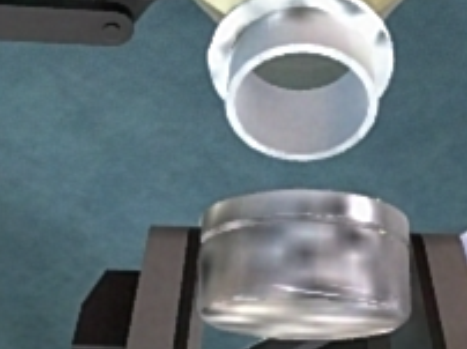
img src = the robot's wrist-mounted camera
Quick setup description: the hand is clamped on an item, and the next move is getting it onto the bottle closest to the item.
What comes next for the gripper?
Swing the item's rear end 23 deg towards the camera, pivoting on its leading end. Then push it straight on.
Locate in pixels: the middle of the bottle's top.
(301, 106)
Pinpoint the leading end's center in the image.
(303, 224)
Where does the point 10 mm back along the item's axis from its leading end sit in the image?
(303, 301)
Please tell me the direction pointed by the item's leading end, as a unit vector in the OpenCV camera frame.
[0.02, -0.83, 0.56]
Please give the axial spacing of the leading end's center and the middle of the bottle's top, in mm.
24.0
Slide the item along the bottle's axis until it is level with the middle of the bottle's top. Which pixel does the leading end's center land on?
(300, 105)
